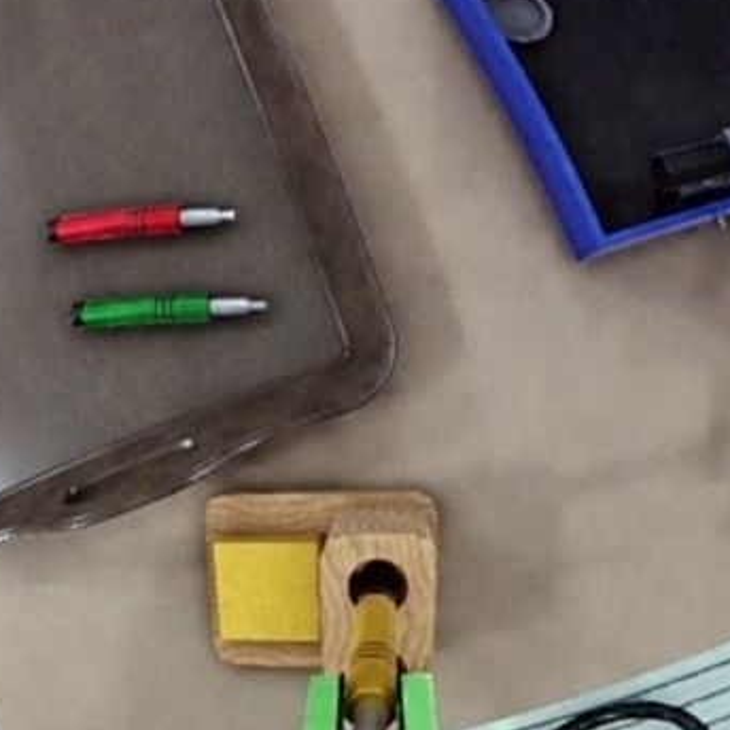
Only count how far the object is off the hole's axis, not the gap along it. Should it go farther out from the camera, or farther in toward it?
Farther out from the camera, 3.7 mm.

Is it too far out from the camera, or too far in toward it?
Too far in toward the camera, 3.7 mm.

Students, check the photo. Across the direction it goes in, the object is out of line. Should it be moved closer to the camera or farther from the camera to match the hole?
Farther
